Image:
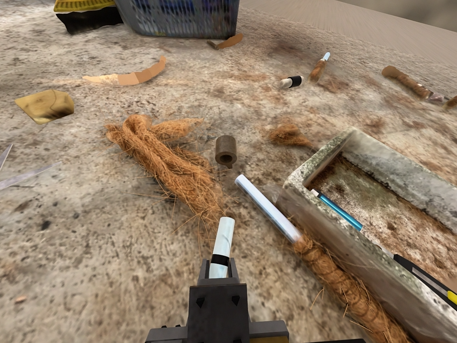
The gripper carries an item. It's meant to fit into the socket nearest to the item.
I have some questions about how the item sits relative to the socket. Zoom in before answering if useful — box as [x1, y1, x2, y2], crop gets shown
[150, 140, 320, 310]
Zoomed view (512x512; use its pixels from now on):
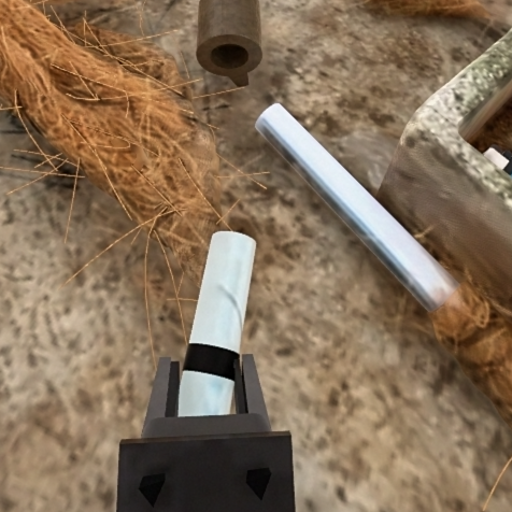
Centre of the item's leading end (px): (234, 239)
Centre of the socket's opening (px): (229, 56)
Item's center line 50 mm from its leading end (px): (209, 373)
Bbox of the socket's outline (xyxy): [209, 43, 248, 68]
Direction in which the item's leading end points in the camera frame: [0.18, -0.79, 0.58]
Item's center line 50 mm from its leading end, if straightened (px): (235, 376)
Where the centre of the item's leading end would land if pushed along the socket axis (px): (232, 57)
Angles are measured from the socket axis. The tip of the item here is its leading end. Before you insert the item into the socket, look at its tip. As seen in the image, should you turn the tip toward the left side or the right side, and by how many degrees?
The left side, 11 degrees
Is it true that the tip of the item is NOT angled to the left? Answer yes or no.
yes
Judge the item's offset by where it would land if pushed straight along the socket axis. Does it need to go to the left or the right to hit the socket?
left
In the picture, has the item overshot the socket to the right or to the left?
It has overshot to the right.
